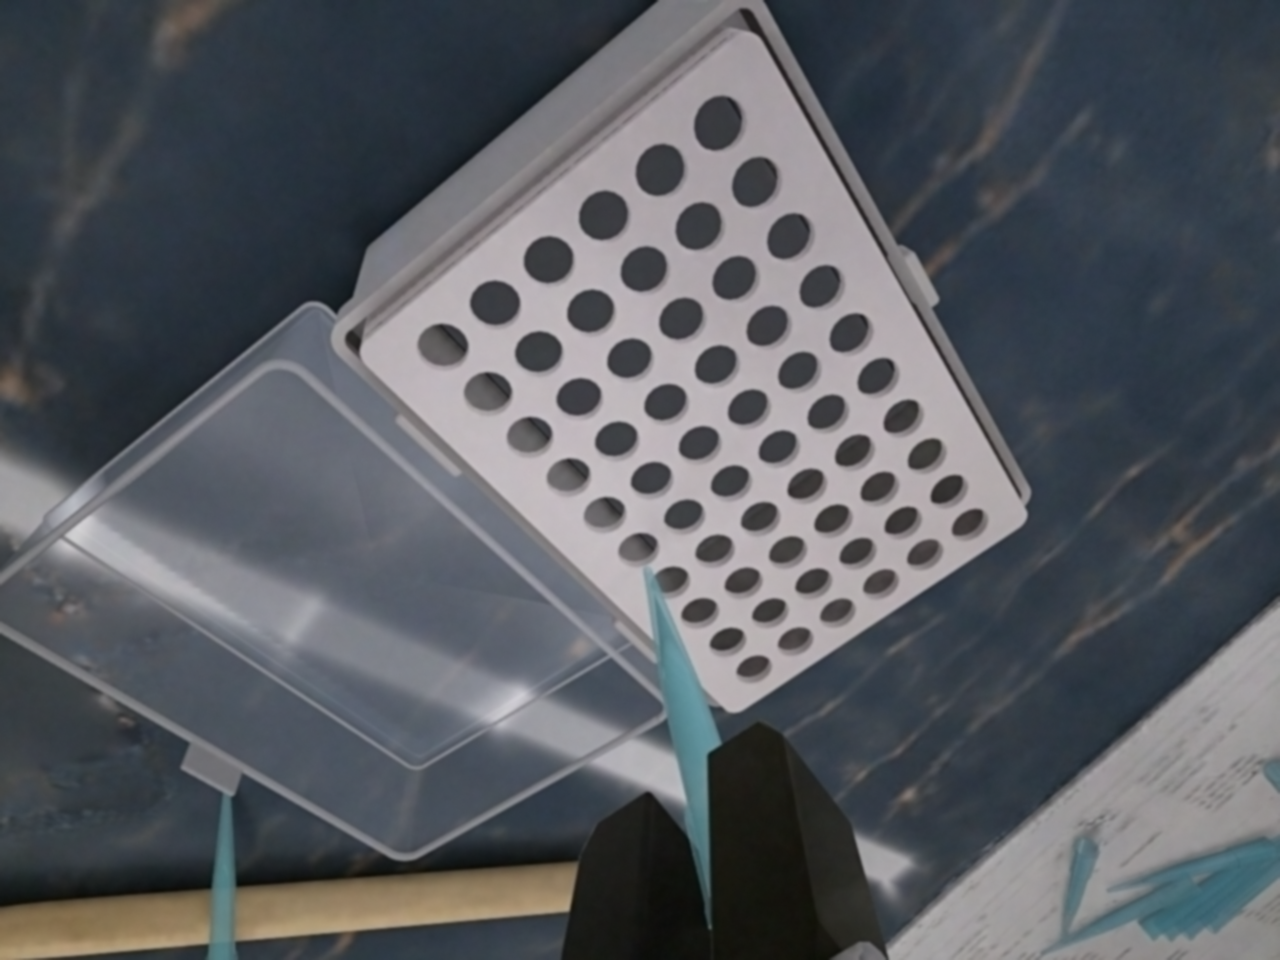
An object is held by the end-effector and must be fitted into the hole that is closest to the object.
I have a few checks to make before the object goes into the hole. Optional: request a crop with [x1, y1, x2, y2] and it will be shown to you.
[550, 490, 750, 690]
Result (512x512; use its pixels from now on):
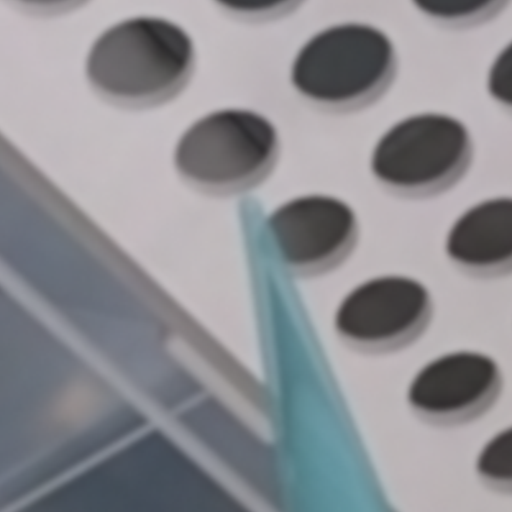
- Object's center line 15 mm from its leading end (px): (287, 338)
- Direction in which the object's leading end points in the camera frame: [-0.16, -0.51, 0.85]
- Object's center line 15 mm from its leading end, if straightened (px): (293, 337)
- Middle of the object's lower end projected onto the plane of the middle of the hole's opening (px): (238, 172)

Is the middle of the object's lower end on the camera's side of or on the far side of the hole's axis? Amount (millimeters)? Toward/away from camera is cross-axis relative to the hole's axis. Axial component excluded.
1.8 mm to the far side

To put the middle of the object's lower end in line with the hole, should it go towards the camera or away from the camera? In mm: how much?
1.8 mm towards

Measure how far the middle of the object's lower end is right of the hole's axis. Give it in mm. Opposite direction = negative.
0.3

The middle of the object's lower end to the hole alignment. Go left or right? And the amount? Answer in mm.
0.3 mm left

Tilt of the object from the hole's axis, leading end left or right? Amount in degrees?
1 deg right

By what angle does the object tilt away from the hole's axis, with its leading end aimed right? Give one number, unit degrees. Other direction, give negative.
1
